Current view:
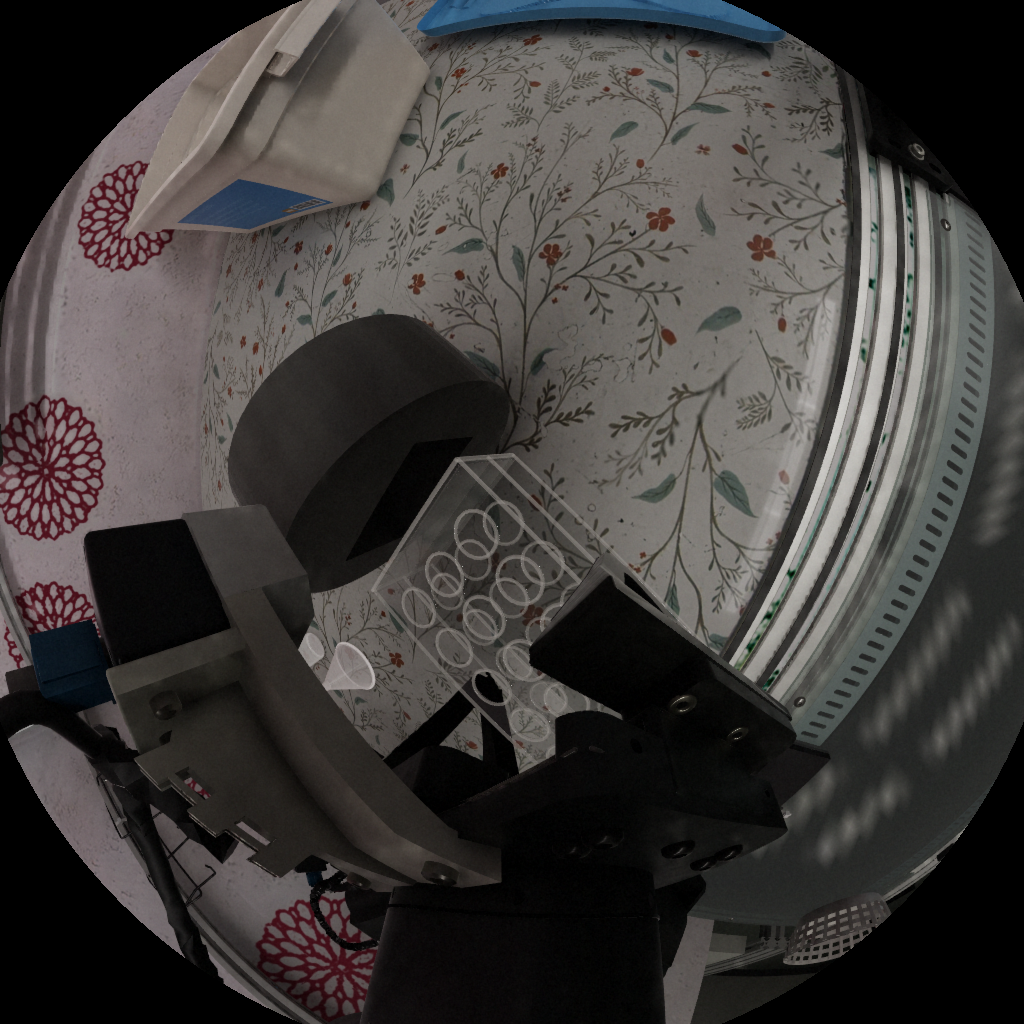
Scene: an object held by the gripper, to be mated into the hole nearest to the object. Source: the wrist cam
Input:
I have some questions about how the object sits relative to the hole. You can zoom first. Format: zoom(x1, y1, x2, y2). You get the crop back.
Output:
zoom(170, 300, 560, 690)
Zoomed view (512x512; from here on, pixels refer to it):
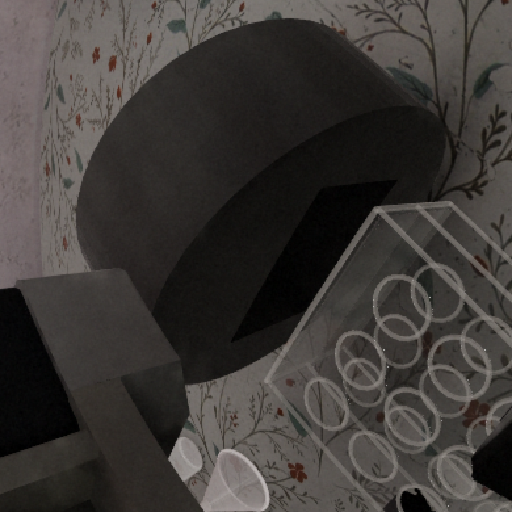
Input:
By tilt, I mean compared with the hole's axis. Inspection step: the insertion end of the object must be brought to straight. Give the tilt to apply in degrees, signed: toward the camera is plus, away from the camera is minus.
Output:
4°
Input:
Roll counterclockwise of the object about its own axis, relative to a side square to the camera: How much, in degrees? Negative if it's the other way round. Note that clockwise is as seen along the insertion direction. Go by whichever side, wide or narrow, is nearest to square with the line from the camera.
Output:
35
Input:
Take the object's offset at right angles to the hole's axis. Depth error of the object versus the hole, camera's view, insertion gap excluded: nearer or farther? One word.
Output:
nearer
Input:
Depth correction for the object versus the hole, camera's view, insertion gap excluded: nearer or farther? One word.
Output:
farther
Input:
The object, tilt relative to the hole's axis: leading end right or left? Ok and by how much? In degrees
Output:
0°
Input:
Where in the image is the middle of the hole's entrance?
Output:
x=311, y=261
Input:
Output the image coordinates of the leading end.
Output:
x=354, y=291
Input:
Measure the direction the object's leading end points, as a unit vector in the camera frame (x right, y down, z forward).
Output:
[-0.69, -0.69, 0.22]
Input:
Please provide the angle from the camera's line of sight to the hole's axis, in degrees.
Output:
70°
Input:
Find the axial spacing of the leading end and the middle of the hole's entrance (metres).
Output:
0.0247 m
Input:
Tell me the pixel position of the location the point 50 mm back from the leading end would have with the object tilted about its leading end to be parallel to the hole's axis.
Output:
x=460, y=404
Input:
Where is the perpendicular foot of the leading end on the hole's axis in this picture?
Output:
x=353, y=309
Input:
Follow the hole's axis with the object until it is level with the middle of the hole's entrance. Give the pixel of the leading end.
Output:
x=306, y=239
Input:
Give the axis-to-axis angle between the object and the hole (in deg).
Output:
4°
